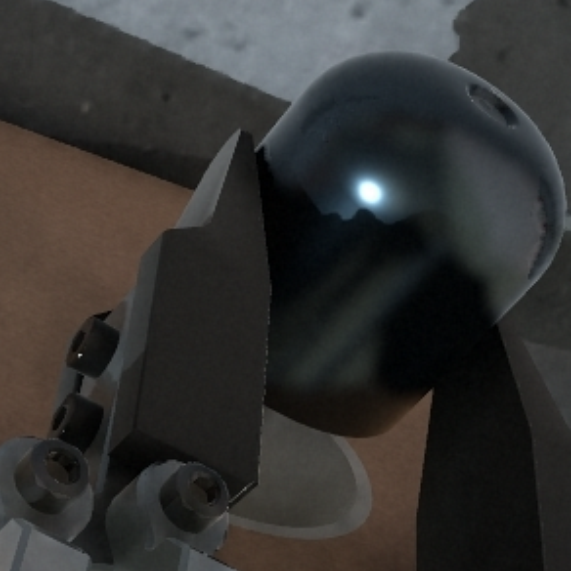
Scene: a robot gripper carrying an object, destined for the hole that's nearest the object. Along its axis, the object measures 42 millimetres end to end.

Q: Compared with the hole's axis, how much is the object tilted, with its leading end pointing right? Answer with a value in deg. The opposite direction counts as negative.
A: -11
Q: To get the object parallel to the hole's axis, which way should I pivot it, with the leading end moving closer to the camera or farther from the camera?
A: Closer
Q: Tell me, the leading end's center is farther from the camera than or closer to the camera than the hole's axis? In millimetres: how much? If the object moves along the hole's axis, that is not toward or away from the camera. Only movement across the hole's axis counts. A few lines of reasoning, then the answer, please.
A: Leading end at [287, 335], hole at [228, 438]
Gap along the axis ≈ 15.0 mm
Pushed straight in, it lands at [239, 423]
Its miss has a component of 18.2 px farther from the camera
Scale that way ≈ 3.86 px/mm
Offset = 18.2 / 3.86 = 4.7 mm
So: 4.7 mm farther
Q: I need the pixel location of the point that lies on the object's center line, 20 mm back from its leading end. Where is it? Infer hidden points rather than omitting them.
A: [379, 232]
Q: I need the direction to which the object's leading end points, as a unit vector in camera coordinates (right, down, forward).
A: [-0.56, 0.66, 0.51]
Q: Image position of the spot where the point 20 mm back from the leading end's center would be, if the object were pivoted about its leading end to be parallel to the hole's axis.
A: [357, 208]
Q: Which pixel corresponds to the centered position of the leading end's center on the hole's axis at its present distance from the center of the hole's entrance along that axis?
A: [277, 348]
